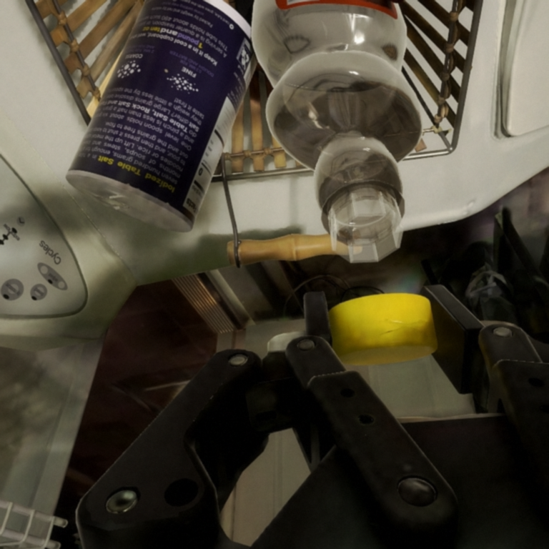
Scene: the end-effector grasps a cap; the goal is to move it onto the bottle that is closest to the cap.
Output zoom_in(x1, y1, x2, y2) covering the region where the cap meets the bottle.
zoom_in(250, 160, 500, 410)
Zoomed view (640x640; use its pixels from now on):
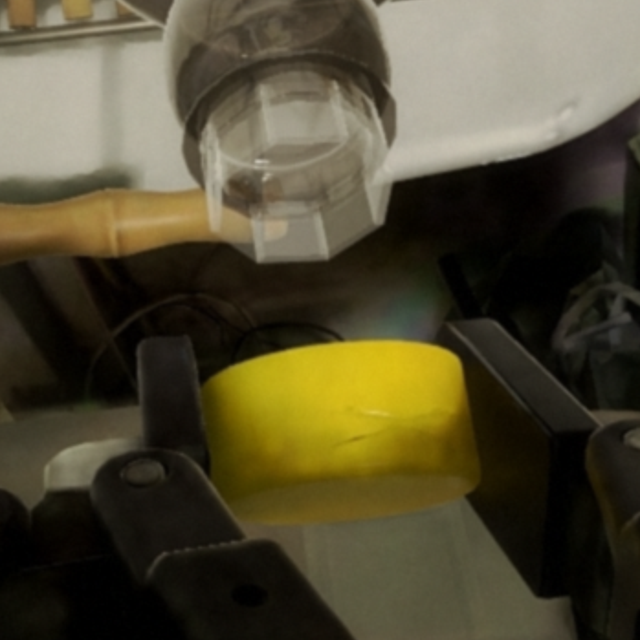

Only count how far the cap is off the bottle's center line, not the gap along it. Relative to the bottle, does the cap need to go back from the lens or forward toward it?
Back from the lens, 2 mm.

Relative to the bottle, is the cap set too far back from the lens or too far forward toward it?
Too far forward toward the lens, 2 mm.

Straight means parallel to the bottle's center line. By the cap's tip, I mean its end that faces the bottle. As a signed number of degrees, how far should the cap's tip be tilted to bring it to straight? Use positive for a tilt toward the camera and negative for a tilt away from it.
-20°

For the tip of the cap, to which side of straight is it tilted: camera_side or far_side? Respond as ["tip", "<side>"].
["tip", "camera_side"]

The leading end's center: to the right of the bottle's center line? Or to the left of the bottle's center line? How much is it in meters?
left, 0.001 m

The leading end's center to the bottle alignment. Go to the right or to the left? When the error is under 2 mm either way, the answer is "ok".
ok

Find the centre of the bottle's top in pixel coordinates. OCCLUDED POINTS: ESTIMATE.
(300, 203)

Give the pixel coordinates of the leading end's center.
(327, 381)

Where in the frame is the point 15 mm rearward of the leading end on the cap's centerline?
(343, 492)

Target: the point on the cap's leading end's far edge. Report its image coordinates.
(333, 412)

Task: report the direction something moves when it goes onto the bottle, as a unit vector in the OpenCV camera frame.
[0.01, -0.76, 0.65]

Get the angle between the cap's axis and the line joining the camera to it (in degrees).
74°

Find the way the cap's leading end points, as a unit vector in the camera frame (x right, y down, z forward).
[-0.06, -0.93, 0.36]

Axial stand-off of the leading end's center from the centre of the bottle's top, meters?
0.036 m

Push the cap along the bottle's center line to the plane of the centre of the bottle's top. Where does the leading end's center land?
(294, 193)

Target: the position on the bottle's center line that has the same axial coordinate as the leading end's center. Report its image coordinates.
(333, 390)
